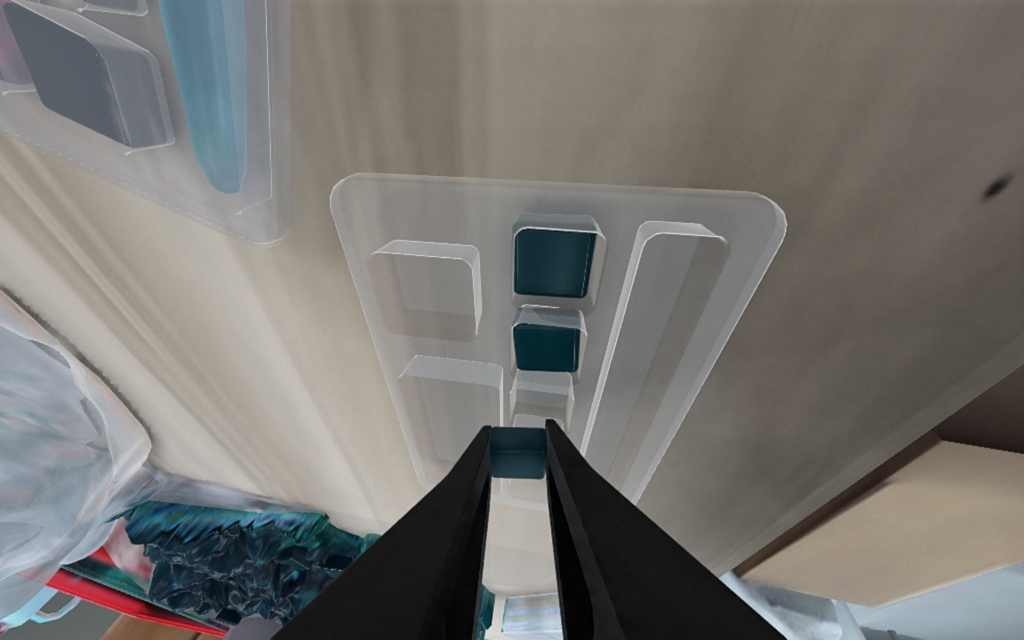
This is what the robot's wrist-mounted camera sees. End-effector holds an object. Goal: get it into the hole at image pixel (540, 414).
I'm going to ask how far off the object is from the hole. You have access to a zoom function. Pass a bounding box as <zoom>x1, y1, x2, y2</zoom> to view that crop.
<zoom>430, 320, 630, 520</zoom>
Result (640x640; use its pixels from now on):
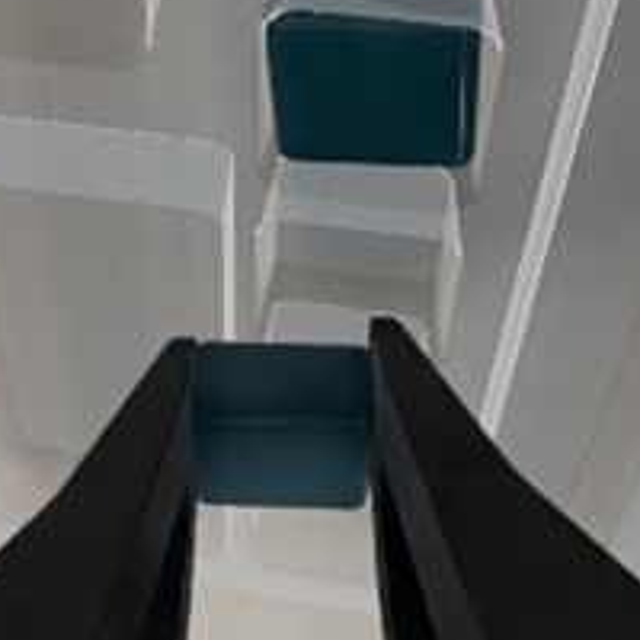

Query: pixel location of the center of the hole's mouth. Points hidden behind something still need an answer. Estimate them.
(352, 301)

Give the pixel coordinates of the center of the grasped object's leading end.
(282, 385)

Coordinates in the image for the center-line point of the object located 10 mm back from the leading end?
(281, 470)

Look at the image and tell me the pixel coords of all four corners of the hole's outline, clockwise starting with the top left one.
(254, 218), (468, 245), (439, 376), (251, 350)

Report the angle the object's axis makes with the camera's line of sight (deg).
58.5°

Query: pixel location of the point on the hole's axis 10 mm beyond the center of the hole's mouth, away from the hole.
(345, 381)

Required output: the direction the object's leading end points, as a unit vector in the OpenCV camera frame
[0.03, -0.60, 0.80]

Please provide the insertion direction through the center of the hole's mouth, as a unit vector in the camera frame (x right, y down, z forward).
[0.14, -0.58, 0.80]

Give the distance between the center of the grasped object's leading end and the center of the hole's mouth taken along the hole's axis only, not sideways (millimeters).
3.7 mm

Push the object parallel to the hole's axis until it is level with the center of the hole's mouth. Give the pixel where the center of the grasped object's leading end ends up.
(286, 358)

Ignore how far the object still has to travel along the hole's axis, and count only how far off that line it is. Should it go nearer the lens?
Yes

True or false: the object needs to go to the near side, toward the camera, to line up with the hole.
True

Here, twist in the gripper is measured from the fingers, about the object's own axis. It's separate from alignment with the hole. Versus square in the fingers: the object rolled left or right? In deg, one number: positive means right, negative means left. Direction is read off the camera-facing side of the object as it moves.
0.7

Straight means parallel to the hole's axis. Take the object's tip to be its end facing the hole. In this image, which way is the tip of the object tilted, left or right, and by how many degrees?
Left, 6.6 degrees

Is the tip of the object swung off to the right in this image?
No.

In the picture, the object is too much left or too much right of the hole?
Too much left

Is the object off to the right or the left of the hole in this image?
The left

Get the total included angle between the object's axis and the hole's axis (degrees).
6.6°
